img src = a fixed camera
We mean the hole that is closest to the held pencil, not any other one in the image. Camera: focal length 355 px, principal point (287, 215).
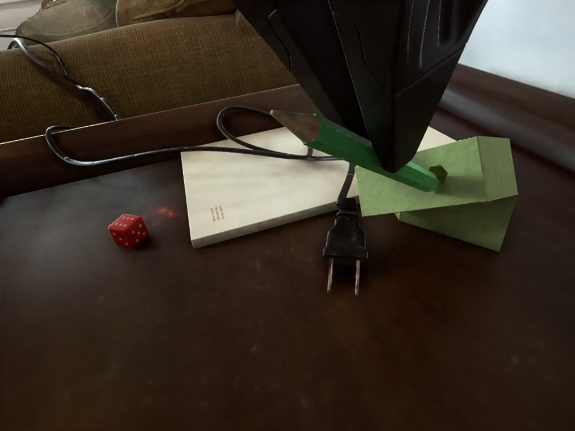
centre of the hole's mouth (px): (436, 175)
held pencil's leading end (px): (430, 183)
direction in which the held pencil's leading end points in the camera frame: [0.68, 0.11, 0.73]
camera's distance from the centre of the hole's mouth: 15.2 cm
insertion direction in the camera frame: [0.74, -0.11, 0.66]
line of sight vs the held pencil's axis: 24°
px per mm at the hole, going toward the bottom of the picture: 2.5
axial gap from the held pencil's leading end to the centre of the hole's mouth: 2.4 mm
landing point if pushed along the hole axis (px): (433, 182)
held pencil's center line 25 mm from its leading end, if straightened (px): (396, 187)
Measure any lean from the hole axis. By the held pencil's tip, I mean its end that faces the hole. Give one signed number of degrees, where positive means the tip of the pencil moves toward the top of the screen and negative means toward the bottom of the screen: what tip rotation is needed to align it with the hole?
12
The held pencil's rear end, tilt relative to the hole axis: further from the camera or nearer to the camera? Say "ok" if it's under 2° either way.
nearer
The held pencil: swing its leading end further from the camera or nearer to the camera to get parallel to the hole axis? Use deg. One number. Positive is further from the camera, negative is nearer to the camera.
-6
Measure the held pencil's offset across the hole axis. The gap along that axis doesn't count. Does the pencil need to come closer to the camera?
Yes.
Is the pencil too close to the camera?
No.
